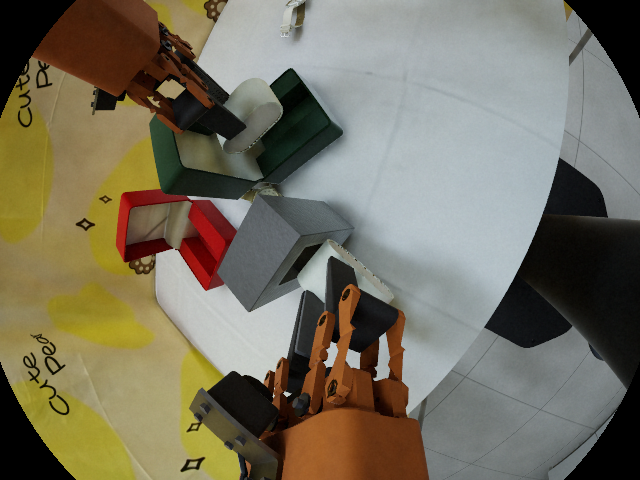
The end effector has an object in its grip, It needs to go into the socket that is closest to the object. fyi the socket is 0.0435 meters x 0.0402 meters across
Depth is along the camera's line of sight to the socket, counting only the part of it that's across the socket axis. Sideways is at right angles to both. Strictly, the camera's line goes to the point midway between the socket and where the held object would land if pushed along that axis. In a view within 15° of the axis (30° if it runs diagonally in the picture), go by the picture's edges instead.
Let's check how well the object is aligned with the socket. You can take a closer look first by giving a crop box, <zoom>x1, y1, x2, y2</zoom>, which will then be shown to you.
<zoom>250, 210, 370, 330</zoom>
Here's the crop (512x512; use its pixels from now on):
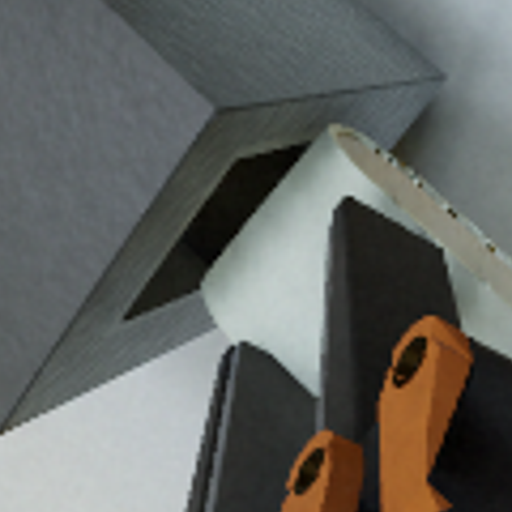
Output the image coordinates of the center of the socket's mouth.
(227, 227)
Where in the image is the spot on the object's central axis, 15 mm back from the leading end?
(323, 247)
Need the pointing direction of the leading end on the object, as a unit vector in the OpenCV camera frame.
[-0.71, -0.64, 0.28]
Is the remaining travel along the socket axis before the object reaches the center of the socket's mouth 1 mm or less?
Yes
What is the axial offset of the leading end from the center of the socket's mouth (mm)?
0.0 mm
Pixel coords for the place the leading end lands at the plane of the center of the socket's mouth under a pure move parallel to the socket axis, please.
(271, 199)
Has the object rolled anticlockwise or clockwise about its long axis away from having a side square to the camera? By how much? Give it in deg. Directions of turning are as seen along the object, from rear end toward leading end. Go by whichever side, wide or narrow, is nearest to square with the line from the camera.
Anticlockwise, 16.4°
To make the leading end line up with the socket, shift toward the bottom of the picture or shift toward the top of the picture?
Down
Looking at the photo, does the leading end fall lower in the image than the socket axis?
No
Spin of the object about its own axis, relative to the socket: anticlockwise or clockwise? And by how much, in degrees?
Clockwise, 9.3°
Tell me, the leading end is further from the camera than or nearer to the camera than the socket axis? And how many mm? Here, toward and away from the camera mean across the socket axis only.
Hard to tell from this view: somewhere between 0.0 mm and 14.0 mm further. I'd look again from closer, or from another side.
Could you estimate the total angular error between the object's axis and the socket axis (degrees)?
0.9°
